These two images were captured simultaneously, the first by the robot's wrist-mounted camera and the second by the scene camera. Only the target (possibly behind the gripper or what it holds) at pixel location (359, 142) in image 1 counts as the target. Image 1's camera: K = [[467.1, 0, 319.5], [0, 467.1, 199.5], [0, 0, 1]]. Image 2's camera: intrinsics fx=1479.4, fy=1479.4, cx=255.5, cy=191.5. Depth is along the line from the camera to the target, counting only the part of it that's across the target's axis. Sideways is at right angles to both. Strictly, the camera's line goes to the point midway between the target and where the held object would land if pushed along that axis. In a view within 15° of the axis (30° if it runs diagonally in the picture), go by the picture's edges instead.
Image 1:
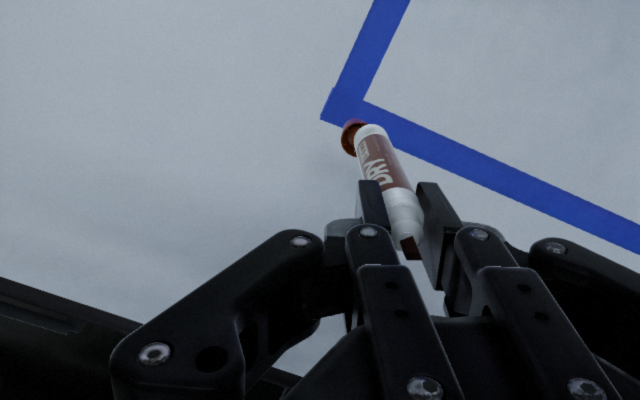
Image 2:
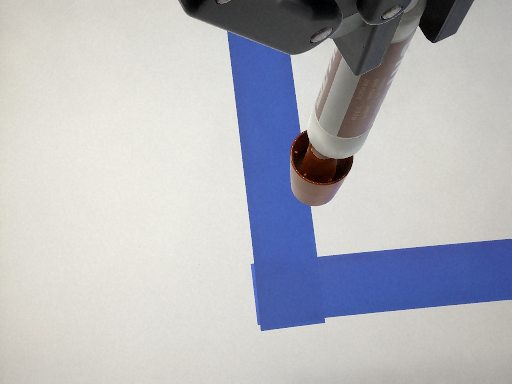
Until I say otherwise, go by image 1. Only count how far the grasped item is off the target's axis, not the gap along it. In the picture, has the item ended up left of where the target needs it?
No
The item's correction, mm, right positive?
-5.5 mm
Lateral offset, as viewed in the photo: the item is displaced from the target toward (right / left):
Right
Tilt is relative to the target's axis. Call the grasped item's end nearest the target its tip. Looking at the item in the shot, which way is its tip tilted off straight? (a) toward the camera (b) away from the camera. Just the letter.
a
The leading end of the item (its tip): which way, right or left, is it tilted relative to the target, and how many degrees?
Right, 1.8°
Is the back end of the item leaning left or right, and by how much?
Left, 1.8°
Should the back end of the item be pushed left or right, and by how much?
Right, 1.8°
